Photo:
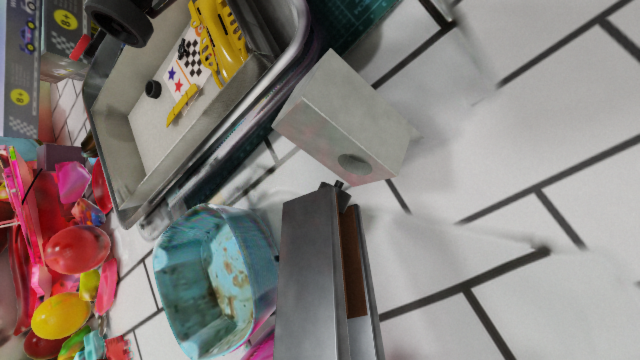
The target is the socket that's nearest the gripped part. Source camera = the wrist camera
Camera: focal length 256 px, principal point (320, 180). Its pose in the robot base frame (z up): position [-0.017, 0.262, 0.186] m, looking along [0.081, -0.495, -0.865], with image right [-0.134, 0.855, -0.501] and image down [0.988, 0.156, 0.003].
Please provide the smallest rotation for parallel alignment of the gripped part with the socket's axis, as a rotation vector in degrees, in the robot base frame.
[-6, -14, 9]
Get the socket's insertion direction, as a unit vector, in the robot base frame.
[-0.84, 0.00, -0.55]
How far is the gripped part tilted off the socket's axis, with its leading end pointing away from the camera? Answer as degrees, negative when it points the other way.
-17
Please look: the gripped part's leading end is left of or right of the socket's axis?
left
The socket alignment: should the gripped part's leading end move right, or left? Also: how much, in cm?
0.3 cm right
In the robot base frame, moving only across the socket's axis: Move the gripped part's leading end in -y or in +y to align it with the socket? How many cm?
0.4 cm +y
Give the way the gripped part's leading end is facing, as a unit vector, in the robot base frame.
[-0.93, 0.18, -0.33]
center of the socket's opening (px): (354, 165)
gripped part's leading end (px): (340, 181)
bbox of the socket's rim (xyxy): [337, 153, 372, 175]
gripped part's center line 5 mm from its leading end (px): (335, 191)
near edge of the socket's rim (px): (358, 156)
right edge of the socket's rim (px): (371, 172)
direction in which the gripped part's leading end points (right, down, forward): [0.45, -0.89, 0.12]
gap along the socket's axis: 1.0 cm
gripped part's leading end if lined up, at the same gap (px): (347, 182)
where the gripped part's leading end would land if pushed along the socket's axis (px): (347, 164)
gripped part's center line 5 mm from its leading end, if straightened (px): (336, 190)
